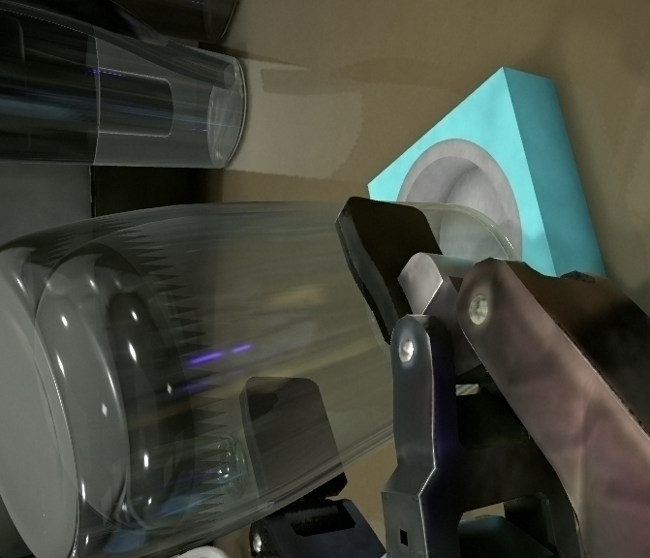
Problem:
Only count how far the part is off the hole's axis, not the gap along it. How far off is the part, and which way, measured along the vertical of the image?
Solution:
18.4 mm toward the bottom

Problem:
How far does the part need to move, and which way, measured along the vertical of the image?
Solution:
18.4 mm toward the top

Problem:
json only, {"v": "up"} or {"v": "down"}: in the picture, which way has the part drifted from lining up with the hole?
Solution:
{"v": "down"}

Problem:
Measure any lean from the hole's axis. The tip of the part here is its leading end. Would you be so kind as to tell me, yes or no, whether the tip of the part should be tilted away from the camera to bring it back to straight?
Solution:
No

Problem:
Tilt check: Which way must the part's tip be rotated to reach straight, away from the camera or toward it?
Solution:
The tip must be rotated 16° toward the camera.

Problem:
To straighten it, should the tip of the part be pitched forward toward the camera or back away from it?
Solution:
The tip should be pitched forward toward the camera.

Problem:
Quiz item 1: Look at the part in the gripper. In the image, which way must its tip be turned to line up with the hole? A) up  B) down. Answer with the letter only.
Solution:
B

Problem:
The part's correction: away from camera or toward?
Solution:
Away from the camera.
